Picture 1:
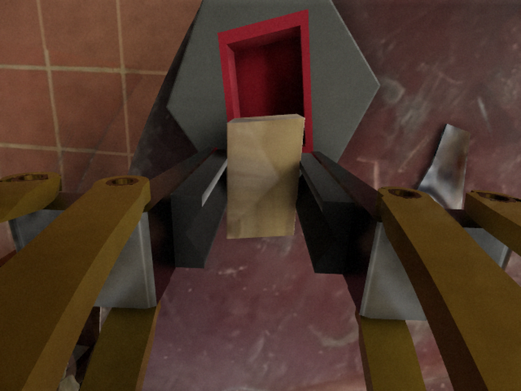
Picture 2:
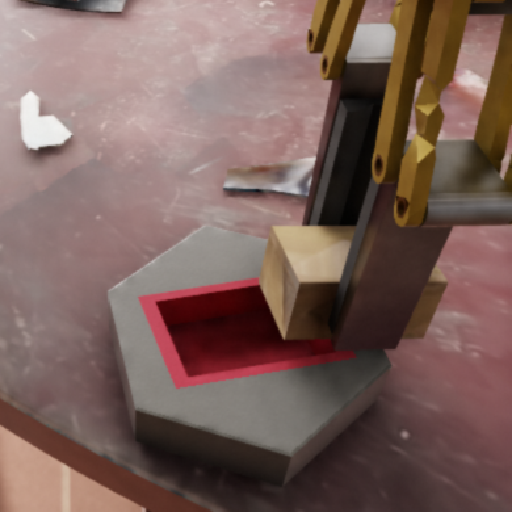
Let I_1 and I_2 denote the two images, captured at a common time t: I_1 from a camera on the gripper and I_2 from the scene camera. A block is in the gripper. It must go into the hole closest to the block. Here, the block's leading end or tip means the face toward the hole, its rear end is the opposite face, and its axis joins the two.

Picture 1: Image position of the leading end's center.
x=262, y=166
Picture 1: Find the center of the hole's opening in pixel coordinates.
x=267, y=96
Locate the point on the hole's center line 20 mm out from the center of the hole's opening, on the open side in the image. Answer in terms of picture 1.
x=262, y=93
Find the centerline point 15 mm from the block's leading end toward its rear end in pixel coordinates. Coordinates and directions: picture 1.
x=262, y=174
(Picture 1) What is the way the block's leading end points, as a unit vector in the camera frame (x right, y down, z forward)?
[0.01, -0.34, 0.94]
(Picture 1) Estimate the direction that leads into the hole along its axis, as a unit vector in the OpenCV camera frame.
[0.13, -0.26, 0.96]
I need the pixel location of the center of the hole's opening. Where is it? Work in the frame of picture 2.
x=243, y=326
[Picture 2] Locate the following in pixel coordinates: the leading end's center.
x=337, y=309
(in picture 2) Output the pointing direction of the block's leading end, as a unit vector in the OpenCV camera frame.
[-0.03, 0.75, 0.66]
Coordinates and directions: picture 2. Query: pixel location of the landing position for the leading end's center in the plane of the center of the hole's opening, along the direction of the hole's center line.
x=334, y=320
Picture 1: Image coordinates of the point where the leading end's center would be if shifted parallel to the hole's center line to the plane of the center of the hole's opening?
x=264, y=164
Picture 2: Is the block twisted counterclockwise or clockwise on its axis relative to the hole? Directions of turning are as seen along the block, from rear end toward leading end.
clockwise
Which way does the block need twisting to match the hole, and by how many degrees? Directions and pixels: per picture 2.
Counterclockwise, 8°
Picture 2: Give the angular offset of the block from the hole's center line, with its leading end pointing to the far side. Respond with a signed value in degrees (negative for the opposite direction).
-8
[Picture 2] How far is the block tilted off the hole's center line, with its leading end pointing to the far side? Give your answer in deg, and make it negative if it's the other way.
-8
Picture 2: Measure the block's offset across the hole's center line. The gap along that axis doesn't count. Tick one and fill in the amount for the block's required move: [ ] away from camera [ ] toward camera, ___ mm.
Toward camera, 13.2 mm
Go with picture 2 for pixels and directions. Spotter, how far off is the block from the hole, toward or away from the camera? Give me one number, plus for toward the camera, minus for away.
-13.2 mm
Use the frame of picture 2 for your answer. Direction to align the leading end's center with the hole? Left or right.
left
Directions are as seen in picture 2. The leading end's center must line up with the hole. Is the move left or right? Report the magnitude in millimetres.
31.7 mm left
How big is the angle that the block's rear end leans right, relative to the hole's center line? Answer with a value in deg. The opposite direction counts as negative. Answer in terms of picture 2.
1
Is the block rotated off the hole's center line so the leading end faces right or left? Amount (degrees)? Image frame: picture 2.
1° left
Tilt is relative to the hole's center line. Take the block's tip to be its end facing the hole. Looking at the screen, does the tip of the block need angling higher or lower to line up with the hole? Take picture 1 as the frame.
Lower
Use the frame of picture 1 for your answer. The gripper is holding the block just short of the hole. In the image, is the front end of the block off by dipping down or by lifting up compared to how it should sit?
up
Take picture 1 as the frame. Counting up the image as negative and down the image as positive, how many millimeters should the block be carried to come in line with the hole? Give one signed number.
-34.3 mm
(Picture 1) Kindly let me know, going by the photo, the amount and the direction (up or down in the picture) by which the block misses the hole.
Down, 34.3 mm
